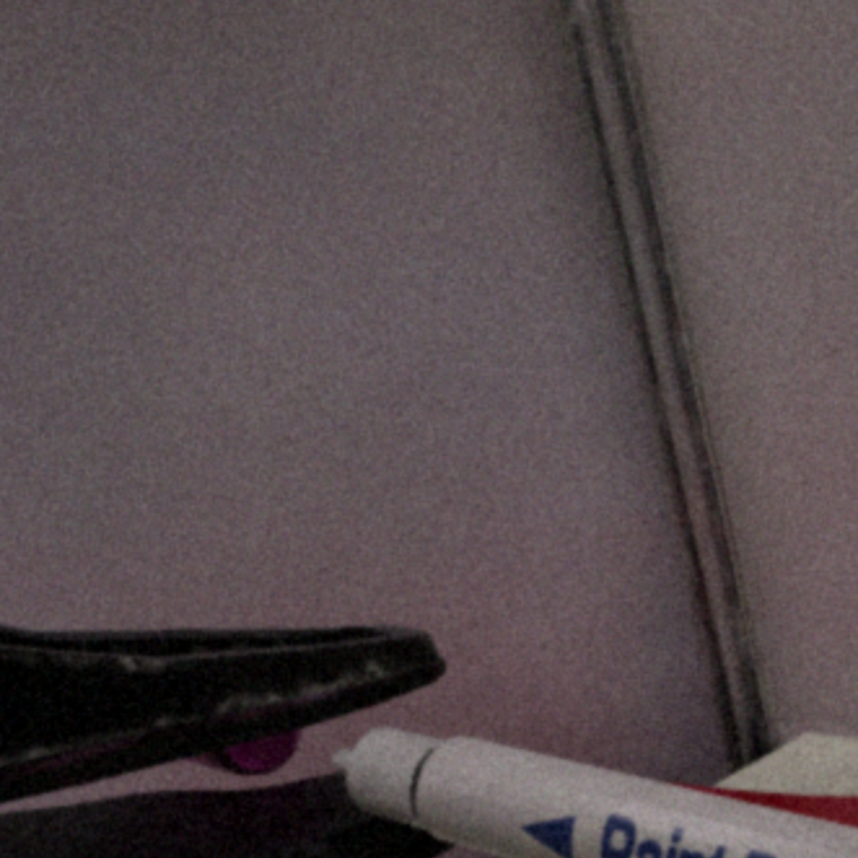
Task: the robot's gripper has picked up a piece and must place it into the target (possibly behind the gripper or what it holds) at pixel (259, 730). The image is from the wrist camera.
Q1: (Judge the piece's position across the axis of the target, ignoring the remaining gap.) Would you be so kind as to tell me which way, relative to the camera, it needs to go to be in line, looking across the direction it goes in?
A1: Away from the camera

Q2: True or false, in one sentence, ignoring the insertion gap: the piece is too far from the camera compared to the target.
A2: False, it is not too far from the camera.

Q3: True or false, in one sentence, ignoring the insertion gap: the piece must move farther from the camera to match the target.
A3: True, it must move farther from the camera.

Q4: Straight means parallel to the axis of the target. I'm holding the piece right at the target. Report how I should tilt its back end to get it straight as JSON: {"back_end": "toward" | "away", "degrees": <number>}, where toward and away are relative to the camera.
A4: {"back_end": "toward", "degrees": 13.0}

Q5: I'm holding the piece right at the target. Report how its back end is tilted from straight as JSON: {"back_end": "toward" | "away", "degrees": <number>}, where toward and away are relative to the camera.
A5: {"back_end": "away", "degrees": 13.0}

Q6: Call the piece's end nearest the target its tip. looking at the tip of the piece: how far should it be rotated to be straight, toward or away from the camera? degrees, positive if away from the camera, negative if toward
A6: +13.0°

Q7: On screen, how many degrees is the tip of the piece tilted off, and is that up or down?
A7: 1.9°, up

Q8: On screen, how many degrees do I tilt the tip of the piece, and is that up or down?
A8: 1.9°, down
